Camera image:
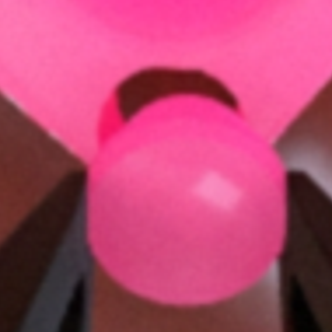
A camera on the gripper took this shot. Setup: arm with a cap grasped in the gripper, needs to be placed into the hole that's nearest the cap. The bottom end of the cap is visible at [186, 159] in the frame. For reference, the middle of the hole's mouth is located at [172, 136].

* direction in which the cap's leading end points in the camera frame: [-0.01, -0.25, 0.97]
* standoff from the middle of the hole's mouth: 3 mm
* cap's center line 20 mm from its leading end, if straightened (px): [184, 201]
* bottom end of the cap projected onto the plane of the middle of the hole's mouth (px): [186, 153]
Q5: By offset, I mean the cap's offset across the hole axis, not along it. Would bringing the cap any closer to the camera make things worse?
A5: No
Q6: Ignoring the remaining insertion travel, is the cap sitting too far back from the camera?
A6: Yes.
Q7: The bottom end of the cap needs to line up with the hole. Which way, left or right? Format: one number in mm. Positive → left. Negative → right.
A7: 3
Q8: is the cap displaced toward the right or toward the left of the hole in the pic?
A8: toward the right
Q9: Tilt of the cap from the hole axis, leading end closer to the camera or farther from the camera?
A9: closer
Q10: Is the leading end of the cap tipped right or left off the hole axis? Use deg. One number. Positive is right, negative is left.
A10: -2
